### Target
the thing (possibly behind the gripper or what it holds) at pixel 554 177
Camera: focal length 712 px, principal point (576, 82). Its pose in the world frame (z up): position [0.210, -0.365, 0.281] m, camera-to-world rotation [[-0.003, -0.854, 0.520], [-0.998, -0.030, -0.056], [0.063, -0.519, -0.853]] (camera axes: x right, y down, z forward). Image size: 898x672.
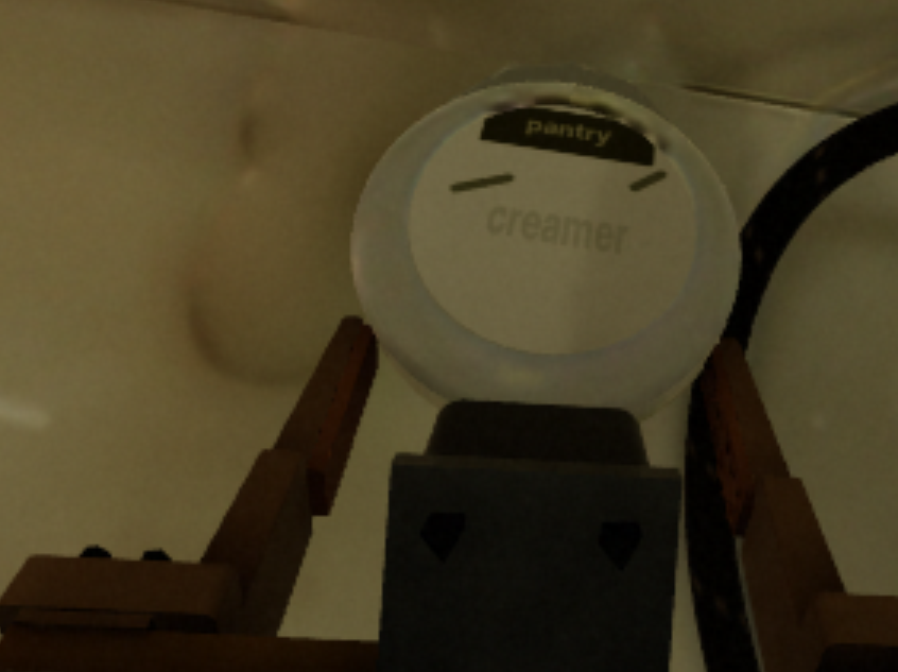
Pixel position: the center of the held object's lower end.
(549, 252)
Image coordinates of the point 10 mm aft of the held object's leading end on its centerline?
(551, 231)
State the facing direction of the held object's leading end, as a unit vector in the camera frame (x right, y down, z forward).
[-0.07, 0.67, 0.74]
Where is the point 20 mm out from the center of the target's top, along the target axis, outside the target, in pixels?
(556, 147)
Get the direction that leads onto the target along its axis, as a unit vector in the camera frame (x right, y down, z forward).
[-0.06, 0.52, 0.85]
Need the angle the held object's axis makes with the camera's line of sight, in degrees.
28.9
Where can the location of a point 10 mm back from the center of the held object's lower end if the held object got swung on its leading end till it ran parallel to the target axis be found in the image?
(550, 238)
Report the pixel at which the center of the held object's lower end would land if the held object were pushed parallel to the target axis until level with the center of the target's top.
(547, 274)
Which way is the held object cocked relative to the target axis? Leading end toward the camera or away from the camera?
Toward
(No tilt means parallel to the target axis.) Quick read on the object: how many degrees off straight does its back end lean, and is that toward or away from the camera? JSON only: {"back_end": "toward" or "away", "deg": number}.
{"back_end": "away", "deg": 10.9}
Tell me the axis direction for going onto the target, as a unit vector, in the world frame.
[0.00, 0.00, -1.00]
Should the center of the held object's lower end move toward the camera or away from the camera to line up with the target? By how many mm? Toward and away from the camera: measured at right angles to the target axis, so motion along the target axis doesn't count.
28.2 mm away
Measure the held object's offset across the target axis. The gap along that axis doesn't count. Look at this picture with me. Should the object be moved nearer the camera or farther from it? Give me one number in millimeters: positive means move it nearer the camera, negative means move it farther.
-28.2 mm
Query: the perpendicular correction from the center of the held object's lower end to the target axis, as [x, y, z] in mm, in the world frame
[28.2, -1.4, 0.0]
